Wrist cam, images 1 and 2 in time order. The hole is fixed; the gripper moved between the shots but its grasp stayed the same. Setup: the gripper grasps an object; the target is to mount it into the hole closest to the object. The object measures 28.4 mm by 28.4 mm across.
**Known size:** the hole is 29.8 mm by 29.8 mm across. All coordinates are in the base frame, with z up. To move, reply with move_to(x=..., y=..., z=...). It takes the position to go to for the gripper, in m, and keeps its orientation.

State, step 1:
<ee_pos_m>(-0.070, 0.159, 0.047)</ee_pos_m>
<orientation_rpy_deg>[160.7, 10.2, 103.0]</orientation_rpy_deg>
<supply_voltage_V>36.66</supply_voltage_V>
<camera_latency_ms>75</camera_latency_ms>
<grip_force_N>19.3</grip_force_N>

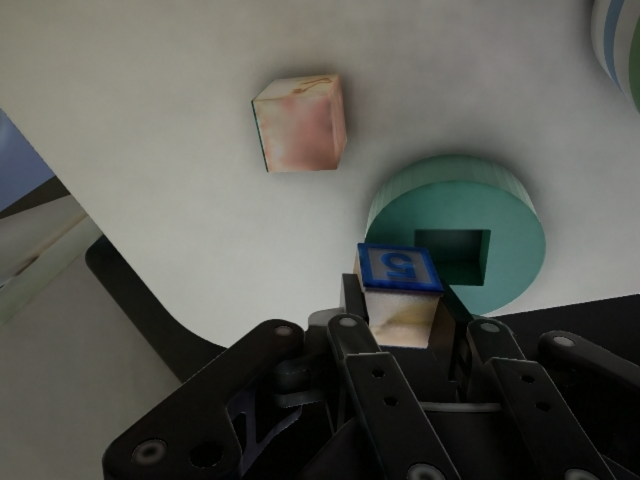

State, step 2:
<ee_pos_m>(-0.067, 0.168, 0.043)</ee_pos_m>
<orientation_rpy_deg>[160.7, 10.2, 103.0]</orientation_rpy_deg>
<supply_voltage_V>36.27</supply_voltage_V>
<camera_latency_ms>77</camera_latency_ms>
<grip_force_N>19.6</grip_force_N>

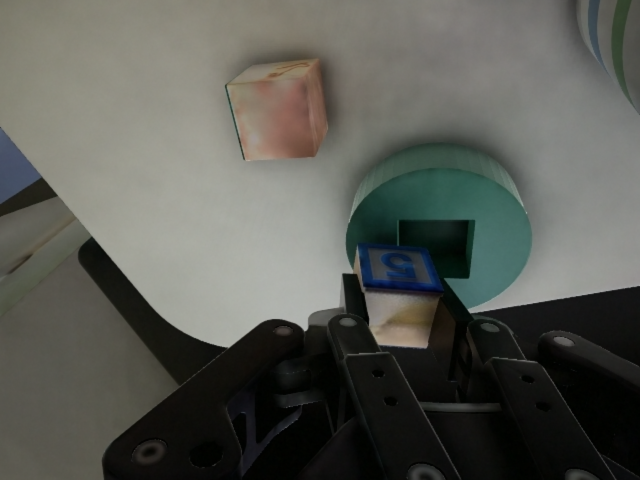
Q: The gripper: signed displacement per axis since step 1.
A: (0.003, 0.009, -0.004)
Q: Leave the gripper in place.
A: move_to(x=-0.067, y=0.168, z=0.043)
